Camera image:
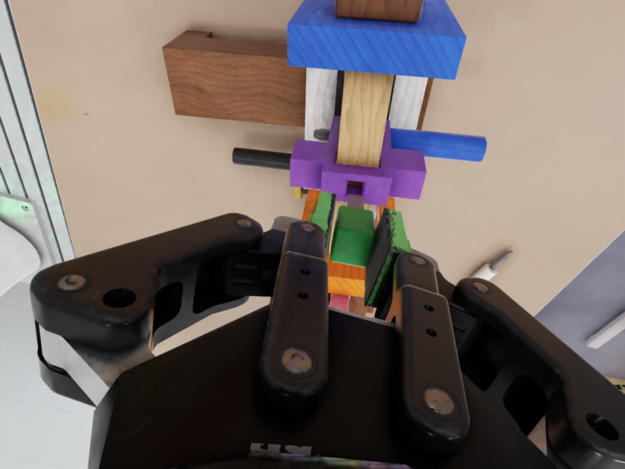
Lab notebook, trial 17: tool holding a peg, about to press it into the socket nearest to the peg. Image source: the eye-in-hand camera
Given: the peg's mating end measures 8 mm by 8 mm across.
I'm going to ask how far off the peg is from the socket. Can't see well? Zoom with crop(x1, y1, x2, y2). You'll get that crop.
crop(300, 170, 400, 270)
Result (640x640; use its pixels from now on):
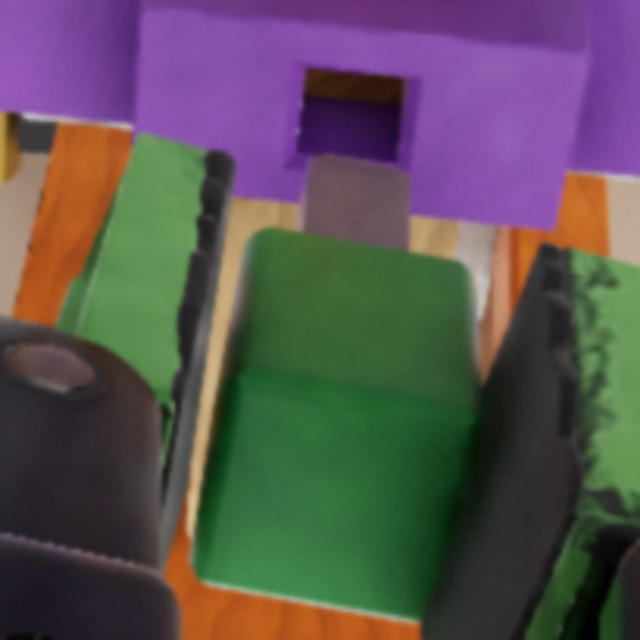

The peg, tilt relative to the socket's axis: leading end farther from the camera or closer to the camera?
Farther

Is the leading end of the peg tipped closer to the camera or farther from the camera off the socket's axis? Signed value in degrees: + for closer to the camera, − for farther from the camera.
-14

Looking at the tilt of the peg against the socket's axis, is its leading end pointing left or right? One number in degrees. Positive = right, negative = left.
-1

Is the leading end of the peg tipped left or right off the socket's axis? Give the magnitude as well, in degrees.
1 degree left

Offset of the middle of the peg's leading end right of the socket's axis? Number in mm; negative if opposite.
+0.5

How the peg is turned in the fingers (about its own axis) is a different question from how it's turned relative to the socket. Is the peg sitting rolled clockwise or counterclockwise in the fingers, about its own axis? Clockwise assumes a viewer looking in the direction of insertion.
Counterclockwise

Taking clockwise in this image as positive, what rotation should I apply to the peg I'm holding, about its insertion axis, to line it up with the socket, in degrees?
-4°

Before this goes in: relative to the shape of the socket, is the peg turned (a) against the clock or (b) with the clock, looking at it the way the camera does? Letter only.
b

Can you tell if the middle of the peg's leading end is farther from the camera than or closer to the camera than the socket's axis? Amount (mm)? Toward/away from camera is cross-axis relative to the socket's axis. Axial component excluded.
0.5 mm farther
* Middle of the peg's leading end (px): [351, 187]
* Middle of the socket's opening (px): [351, 122]
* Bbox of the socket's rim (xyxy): [289, 69, 415, 174]
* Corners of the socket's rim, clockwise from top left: [299, 69], [415, 80], [401, 174], [289, 163]
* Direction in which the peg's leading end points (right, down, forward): [0.12, -0.46, 0.88]
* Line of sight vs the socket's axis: 34 degrees
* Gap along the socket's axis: 8.3 mm
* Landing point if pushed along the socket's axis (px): [356, 127]
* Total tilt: 14 degrees
